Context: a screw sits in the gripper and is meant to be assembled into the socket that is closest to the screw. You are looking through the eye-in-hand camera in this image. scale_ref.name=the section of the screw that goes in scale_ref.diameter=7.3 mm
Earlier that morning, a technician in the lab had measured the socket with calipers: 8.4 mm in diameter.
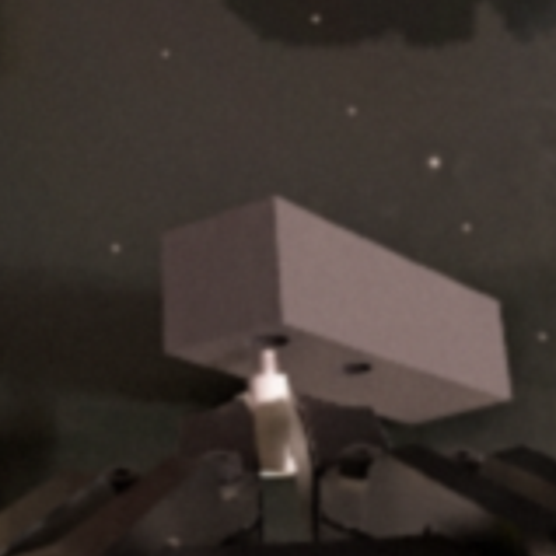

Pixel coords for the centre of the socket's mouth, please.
(267, 341)

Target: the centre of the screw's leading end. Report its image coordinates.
(265, 349)

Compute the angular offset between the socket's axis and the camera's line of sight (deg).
73

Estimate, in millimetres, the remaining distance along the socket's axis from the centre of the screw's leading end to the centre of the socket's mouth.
1.5 mm

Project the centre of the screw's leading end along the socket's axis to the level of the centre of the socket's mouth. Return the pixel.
(265, 342)

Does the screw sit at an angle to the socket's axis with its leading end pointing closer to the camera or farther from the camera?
closer

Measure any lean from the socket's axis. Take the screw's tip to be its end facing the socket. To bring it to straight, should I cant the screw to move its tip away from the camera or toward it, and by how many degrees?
Tip away from the camera, 9°

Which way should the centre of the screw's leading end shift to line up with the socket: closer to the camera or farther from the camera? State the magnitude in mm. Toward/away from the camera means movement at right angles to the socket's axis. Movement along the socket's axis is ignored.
Unclear from this view: somewhere between 6.0 mm closer and 4.0 mm farther. A closer look or another angle would help.
